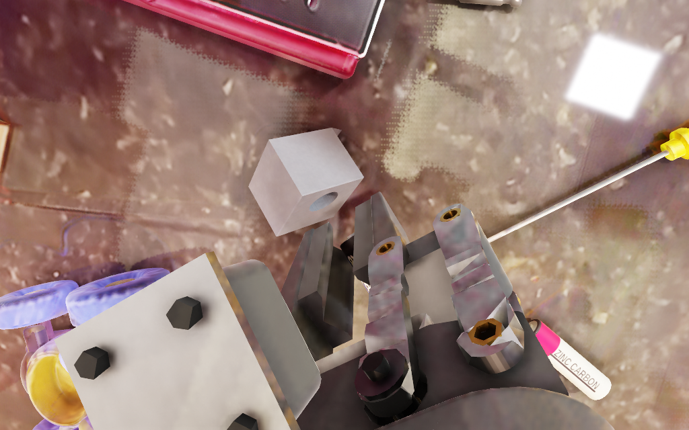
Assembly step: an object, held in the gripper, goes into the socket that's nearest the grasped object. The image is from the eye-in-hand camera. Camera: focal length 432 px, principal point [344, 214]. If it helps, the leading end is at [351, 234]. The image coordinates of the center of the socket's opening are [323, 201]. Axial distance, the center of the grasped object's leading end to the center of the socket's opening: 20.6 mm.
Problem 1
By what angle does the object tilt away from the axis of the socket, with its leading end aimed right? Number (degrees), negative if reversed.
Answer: -1
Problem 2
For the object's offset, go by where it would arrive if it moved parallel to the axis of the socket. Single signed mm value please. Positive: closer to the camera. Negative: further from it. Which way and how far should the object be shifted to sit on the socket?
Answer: -3.8
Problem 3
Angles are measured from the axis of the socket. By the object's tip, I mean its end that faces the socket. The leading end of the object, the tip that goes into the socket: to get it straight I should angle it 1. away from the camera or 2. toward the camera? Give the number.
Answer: 1
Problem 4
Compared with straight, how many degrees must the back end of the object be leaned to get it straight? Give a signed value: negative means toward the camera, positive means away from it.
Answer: -7°
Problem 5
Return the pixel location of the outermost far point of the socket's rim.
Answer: [326, 206]
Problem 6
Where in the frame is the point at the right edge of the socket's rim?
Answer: [337, 193]
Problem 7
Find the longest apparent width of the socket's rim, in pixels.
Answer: 33 px
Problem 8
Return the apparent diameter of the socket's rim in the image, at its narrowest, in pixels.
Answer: 11 px
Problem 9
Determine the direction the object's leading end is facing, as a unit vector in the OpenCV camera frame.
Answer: [-0.53, -0.83, 0.15]
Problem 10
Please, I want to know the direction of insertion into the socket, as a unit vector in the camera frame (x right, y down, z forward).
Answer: [-0.51, -0.82, 0.28]
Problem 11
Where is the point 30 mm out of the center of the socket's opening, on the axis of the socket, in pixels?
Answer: [358, 258]
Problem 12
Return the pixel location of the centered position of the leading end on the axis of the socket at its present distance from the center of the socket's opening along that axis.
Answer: [347, 239]
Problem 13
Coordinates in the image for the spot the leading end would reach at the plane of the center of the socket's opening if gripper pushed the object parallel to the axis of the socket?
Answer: [327, 196]
